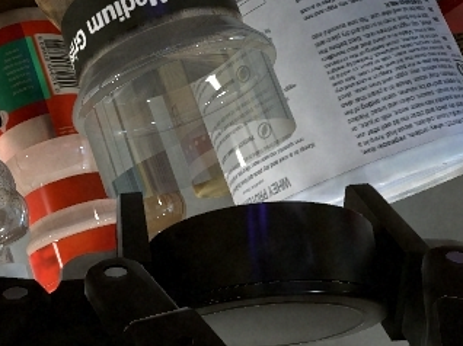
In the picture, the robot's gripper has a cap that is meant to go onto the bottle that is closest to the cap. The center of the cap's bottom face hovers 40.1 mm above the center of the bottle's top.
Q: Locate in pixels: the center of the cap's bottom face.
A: (256, 246)
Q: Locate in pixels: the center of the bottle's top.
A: (176, 98)
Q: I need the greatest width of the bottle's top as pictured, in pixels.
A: 215
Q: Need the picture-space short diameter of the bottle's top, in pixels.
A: 69
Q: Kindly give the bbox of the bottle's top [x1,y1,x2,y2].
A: [74, 42, 278, 142]
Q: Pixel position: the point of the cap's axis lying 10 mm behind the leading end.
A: (261, 287)
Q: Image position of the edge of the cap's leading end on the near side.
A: (250, 202)
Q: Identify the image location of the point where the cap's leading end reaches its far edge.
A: (260, 278)
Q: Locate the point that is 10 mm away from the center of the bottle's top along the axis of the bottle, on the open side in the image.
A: (190, 135)
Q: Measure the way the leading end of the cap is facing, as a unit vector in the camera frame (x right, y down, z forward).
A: [-0.04, -0.90, 0.43]
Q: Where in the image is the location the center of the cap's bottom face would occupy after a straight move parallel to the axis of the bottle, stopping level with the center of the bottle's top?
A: (198, 93)
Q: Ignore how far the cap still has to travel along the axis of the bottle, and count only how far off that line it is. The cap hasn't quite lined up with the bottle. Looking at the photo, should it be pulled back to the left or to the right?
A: It should be pulled back to the left.
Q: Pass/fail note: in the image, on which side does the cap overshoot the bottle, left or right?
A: Right
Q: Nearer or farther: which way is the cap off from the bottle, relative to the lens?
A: Farther
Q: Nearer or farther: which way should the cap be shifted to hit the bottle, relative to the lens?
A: Nearer
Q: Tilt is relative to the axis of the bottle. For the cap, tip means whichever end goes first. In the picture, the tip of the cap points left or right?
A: right
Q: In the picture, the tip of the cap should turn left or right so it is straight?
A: left
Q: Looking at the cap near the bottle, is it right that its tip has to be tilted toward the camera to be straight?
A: Yes
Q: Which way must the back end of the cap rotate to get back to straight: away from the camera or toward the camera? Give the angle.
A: Away from the camera, 15.8°
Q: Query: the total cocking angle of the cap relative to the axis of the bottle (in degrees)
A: 20.1
